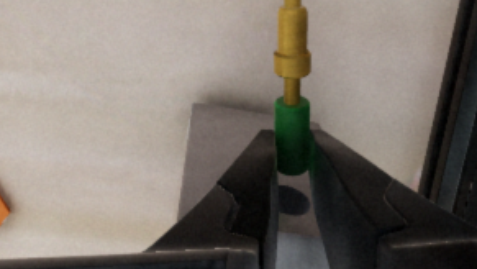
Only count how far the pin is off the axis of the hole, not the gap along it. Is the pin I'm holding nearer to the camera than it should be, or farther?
It's nearer than it should be.
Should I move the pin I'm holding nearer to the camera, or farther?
I should move it farther.
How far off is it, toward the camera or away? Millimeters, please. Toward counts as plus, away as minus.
+2.5 mm
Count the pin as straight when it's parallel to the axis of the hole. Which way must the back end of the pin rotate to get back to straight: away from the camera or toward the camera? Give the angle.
Away from the camera, 6°
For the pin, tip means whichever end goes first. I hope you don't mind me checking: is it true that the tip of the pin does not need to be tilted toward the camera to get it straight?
No
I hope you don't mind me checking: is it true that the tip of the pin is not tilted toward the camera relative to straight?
Yes
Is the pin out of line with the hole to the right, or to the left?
left
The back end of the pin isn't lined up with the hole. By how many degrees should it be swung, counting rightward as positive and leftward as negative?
+13°
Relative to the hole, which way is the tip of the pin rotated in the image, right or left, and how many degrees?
Right, 13 degrees
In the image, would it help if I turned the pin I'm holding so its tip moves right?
No
